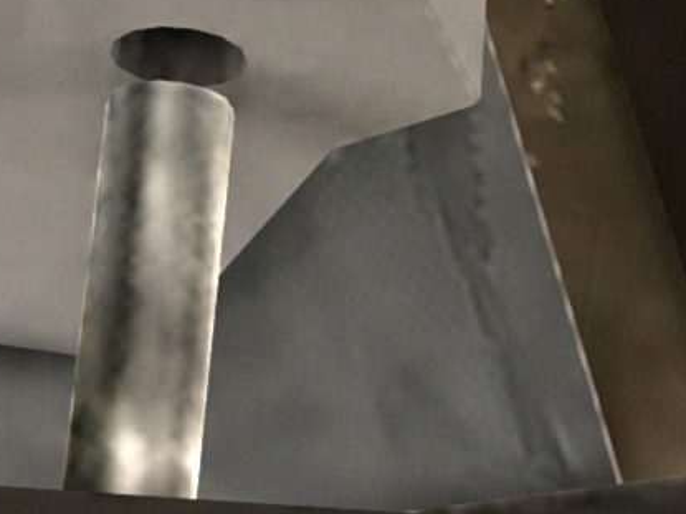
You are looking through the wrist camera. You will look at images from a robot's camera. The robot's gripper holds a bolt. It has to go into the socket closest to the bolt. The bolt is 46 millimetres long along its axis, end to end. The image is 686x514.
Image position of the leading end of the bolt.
(171, 99)
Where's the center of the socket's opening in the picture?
(178, 57)
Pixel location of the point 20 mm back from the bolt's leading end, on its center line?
(137, 415)
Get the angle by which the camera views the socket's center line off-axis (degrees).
66°
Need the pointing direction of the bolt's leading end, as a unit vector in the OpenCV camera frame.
[0.11, -0.96, 0.25]
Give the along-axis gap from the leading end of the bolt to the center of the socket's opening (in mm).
2.5 mm
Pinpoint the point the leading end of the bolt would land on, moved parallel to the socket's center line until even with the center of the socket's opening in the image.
(175, 62)
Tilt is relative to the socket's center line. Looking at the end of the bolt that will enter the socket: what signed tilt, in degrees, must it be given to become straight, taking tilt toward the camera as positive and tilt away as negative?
-3°
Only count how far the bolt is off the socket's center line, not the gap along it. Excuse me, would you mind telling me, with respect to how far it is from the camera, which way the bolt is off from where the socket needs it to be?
Too far from the camera
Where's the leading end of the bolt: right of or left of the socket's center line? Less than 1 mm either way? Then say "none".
none
